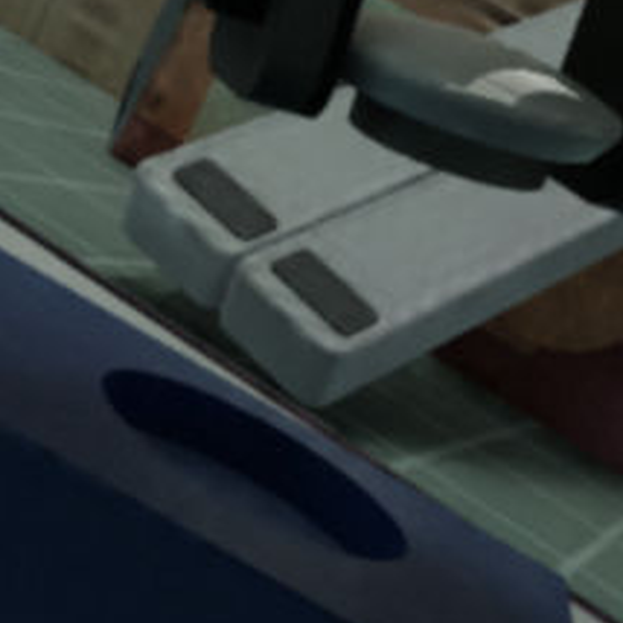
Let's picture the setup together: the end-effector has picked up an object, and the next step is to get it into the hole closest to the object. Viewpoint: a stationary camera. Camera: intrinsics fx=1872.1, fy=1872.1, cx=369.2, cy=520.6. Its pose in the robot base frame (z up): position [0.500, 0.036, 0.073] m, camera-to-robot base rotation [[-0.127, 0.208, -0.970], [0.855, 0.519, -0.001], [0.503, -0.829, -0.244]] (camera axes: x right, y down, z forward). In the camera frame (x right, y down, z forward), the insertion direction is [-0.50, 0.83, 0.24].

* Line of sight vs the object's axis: 79.4 degrees
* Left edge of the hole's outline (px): (105, 373)
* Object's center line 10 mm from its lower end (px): (483, 46)
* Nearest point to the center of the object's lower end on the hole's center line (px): (441, 148)

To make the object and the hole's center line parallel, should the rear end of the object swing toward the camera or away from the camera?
Away

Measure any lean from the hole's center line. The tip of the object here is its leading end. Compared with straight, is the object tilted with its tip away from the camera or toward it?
It's tilted with its tip away from the camera.

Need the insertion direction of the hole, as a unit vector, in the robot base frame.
[0.00, 0.00, -1.00]
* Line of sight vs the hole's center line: 75.7 degrees

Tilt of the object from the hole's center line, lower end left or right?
Right
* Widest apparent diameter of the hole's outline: 350 px
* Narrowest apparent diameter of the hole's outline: 87 px
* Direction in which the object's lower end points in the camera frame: [-0.32, 0.87, 0.37]

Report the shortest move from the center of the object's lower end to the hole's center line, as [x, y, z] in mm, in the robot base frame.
[-0.1, -0.5, 0.0]
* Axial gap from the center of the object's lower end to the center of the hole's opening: 35 mm
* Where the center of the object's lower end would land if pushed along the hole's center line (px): (262, 465)
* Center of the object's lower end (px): (446, 150)
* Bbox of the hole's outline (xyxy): [101, 369, 407, 561]
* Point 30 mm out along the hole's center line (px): (415, 192)
